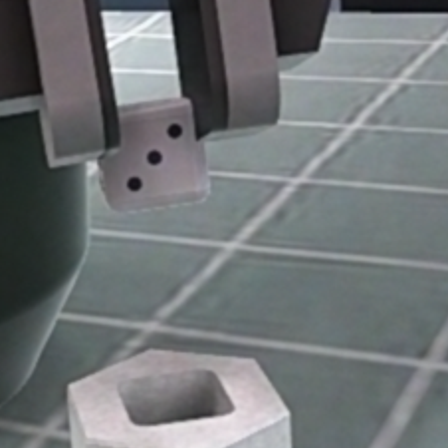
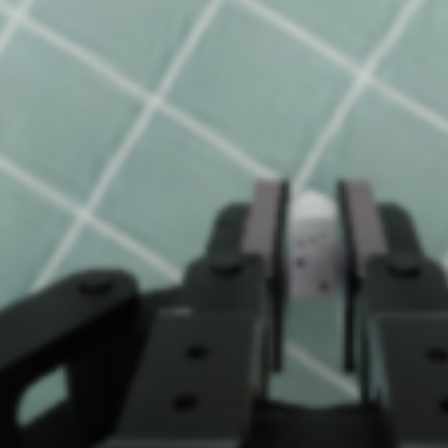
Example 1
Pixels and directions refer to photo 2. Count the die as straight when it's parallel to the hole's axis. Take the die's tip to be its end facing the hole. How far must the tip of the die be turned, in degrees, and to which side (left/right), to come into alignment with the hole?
2 degrees, right

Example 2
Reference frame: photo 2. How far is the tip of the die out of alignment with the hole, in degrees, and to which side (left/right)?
2 degrees, left

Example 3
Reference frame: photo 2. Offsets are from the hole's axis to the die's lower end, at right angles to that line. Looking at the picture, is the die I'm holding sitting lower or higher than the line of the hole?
lower

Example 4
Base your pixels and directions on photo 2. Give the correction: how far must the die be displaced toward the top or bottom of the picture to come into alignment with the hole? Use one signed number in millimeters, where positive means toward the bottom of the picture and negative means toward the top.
-2 mm

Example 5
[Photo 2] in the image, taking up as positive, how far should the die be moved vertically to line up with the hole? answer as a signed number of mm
+2 mm

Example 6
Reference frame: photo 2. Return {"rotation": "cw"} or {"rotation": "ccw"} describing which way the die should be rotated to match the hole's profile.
{"rotation": "ccw"}

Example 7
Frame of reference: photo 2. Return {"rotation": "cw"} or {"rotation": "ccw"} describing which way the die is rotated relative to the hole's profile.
{"rotation": "cw"}

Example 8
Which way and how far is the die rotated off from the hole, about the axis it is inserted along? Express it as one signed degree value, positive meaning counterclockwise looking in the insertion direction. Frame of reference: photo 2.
-5°

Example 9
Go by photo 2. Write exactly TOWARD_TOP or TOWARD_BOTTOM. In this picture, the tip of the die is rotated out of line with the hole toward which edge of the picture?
TOWARD_TOP

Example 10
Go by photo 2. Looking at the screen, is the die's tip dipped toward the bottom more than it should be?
No
